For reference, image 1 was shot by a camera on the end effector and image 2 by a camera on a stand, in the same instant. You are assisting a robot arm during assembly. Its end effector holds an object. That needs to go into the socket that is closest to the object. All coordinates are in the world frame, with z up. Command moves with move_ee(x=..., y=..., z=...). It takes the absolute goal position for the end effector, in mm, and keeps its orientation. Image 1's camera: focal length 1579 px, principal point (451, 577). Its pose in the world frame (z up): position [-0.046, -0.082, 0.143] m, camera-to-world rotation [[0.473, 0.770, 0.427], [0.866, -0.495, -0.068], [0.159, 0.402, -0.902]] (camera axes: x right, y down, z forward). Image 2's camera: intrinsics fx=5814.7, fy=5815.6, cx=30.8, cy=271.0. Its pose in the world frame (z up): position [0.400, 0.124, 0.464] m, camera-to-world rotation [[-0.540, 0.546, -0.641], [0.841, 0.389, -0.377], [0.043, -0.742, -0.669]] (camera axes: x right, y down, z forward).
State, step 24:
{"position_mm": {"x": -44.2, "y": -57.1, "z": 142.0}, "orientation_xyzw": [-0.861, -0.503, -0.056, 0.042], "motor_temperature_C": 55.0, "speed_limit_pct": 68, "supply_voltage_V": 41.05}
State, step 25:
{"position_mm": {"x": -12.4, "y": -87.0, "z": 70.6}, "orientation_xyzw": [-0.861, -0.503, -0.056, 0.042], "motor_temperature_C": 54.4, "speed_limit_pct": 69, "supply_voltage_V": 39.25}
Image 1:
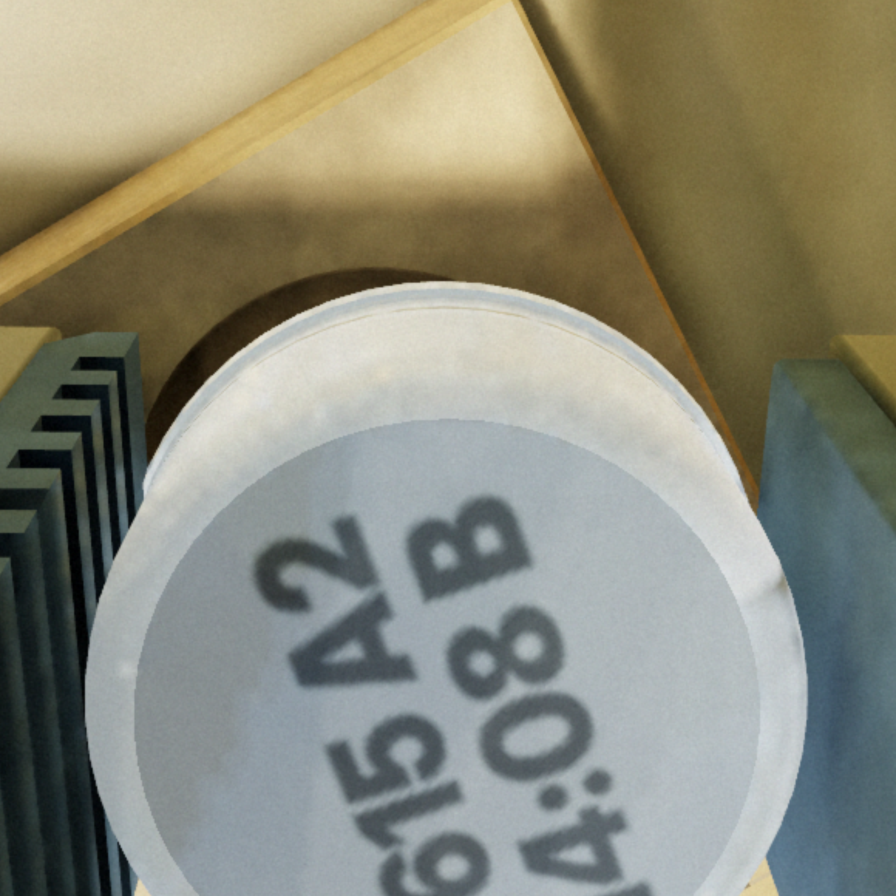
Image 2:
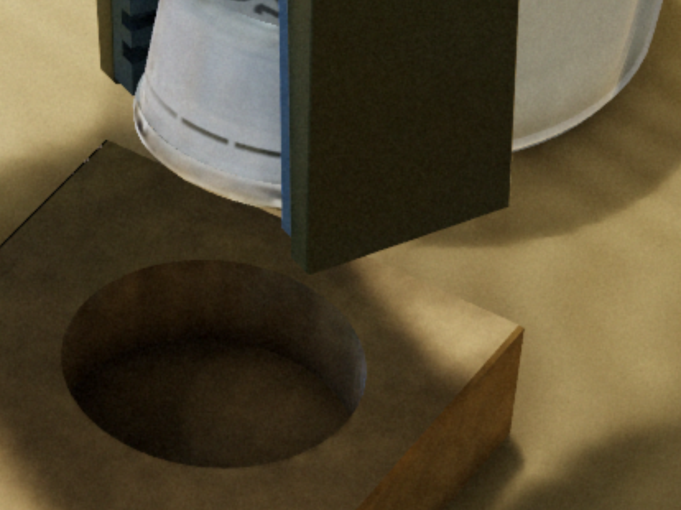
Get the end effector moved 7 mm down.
move_ee(x=-12.4, y=-87.0, z=63.6)
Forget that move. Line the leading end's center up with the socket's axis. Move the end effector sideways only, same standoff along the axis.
move_ee(x=-7.3, y=-90.2, z=70.6)
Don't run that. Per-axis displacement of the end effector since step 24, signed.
{"x": 31.8, "y": -29.9, "z": -71.4}
